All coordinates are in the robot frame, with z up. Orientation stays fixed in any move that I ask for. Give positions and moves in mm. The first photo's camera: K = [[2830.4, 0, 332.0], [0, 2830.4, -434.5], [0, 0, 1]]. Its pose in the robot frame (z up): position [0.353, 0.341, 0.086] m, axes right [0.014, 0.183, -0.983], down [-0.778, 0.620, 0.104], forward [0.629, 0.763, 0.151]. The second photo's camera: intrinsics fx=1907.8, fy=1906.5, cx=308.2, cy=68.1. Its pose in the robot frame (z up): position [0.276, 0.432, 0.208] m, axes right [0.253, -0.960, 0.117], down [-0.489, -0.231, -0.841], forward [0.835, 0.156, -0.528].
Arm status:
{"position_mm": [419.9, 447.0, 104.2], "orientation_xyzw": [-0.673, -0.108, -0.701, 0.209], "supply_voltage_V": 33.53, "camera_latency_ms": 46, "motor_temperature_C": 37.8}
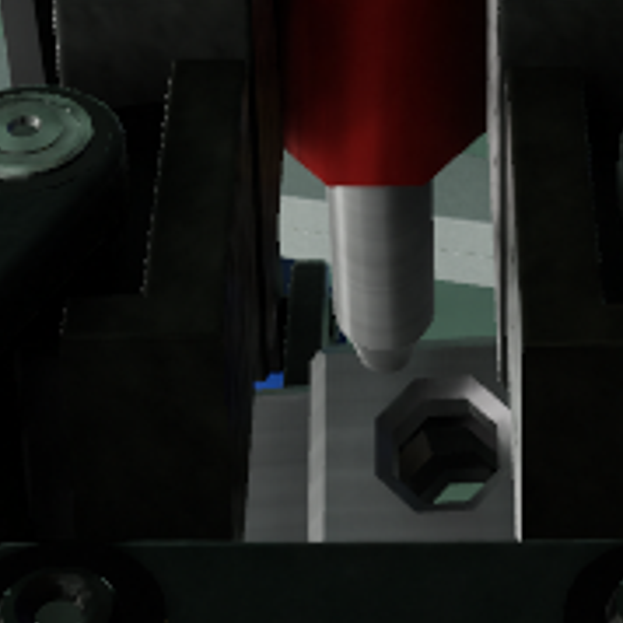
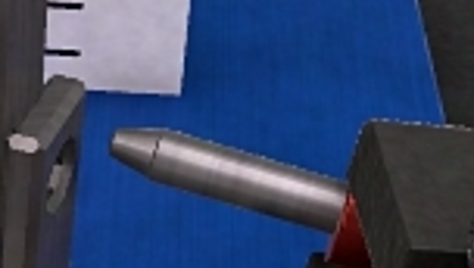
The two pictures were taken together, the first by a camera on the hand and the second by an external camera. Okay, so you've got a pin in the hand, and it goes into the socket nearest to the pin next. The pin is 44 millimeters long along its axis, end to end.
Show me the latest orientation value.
[-0.673, -0.108, -0.701, 0.209]
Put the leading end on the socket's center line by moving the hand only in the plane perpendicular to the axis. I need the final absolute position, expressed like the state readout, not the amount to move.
[416.3, 447.1, 101.8]
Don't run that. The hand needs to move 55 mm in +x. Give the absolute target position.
[474.9, 447.0, 104.2]
